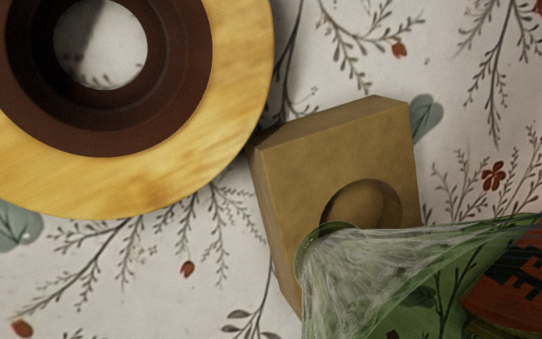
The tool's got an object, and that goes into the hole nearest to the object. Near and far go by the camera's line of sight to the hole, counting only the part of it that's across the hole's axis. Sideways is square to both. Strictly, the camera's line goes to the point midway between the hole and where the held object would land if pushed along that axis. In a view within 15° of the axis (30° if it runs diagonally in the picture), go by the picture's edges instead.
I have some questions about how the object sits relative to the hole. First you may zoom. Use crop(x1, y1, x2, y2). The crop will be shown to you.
crop(230, 29, 540, 339)
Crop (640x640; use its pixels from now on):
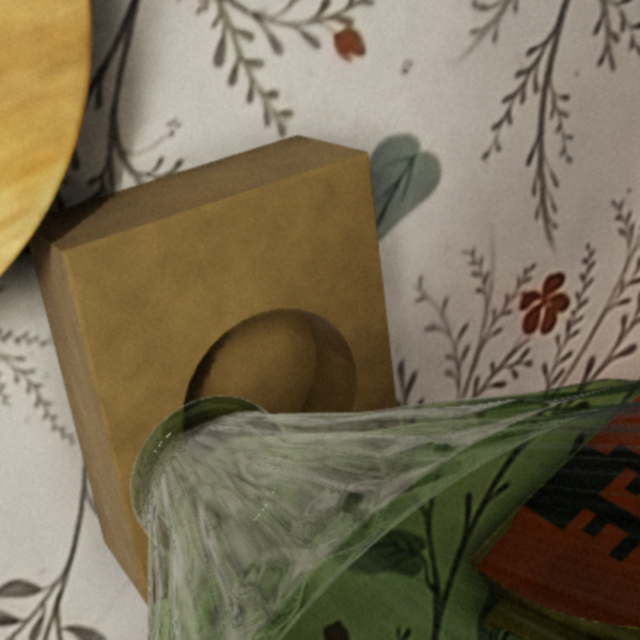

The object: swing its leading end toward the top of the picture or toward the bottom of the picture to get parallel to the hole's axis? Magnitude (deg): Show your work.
Leading end at x=207, y=473
30 mm back along its center line: x=297, y=563
If it were straight, that would be at x=298, y=564
The difference has a component of 0.4 px toward the top of the picture
At about 6.81 px/mm, that's 0.4 / 6.81 = 0.1 mm
Its back end leans asin(0.1 / 30) = 0° that way
=> 0°

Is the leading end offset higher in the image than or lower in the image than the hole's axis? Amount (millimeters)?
lower, 17.2 mm

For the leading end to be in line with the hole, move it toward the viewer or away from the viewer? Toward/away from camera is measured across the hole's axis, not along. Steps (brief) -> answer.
Leading end at x=207, y=473, hole at x=272, y=402
Gap along the axis ≈ 5.3 mm
Pushed straight in, it lands at x=194, y=460
Its miss has a component of 21.3 px toward the viewer
Scale that way ≈ 4.47 px/mm
Offset = 21.3 / 4.47 = 4.8 mm
=> away

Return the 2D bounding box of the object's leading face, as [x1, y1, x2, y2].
[128, 393, 282, 549]

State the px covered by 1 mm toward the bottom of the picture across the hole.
5.5
